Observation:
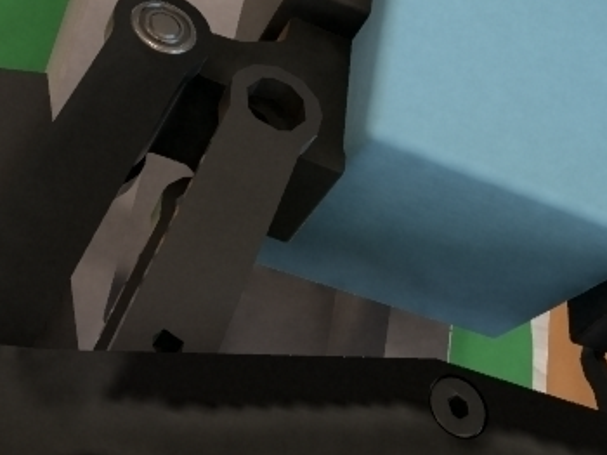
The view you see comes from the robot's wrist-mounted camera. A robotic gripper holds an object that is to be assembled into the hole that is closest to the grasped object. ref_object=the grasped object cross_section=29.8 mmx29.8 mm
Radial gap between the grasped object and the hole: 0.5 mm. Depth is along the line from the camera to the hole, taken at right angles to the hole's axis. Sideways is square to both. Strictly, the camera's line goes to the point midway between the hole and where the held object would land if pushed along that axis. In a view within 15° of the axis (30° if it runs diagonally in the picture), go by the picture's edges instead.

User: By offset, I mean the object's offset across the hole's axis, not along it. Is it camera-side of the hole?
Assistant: No.
